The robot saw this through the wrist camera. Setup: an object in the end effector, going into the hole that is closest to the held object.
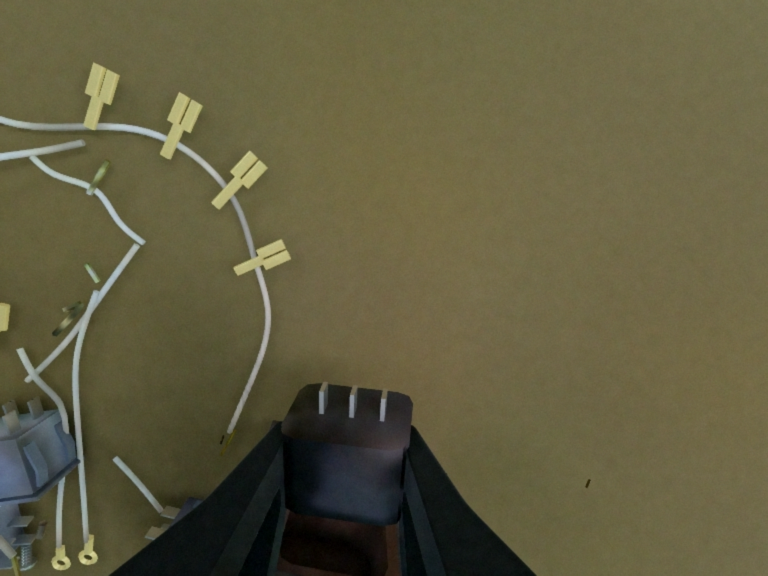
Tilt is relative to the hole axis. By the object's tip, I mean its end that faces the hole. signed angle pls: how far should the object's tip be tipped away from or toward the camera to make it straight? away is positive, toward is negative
-8°
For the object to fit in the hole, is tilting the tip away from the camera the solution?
No
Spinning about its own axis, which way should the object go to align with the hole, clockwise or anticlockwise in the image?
It should go anticlockwise.
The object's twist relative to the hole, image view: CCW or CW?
CW
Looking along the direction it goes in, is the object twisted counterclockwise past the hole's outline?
No.
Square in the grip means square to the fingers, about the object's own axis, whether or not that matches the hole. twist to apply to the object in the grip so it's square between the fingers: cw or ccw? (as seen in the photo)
ccw
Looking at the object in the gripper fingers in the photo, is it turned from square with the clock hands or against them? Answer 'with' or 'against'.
with
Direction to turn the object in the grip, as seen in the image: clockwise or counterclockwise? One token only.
counterclockwise
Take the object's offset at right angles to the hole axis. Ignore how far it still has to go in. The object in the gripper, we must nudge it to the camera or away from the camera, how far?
Away from the camera, 12 mm.
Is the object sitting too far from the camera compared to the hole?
No
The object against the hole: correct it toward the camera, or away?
away
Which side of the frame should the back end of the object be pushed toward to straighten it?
Right
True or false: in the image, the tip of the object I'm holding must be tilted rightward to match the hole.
False
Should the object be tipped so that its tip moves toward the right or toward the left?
Its tip should move toward the left.
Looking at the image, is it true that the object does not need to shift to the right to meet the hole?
No
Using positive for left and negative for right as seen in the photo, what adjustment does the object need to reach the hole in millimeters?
-1 mm
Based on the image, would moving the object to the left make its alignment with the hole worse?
Yes
